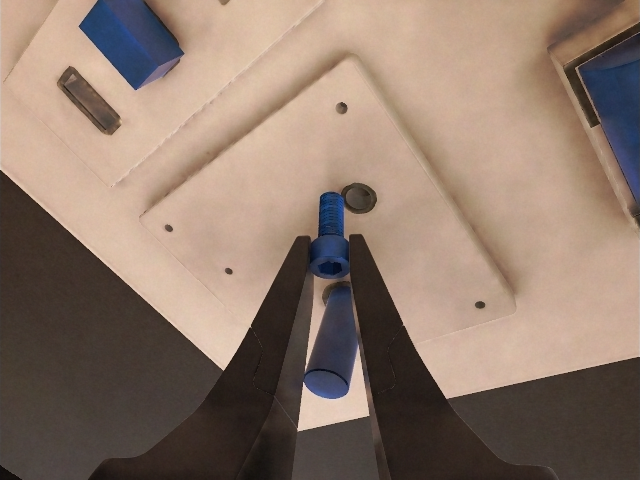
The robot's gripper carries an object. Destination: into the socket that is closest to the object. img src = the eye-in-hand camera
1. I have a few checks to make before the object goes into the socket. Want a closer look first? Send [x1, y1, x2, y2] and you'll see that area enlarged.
[280, 150, 420, 290]
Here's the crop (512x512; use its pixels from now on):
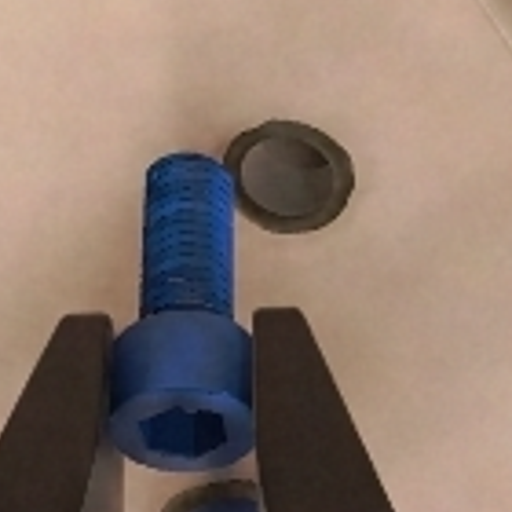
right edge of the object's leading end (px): (232, 188)
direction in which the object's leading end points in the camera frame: [0.03, -0.79, 0.61]
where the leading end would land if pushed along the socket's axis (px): (198, 160)
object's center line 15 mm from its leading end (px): (187, 307)
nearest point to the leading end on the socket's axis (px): (279, 200)
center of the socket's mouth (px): (286, 178)
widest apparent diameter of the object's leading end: 88 px
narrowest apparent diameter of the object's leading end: 61 px

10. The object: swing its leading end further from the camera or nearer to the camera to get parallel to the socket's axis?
further
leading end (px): (189, 181)
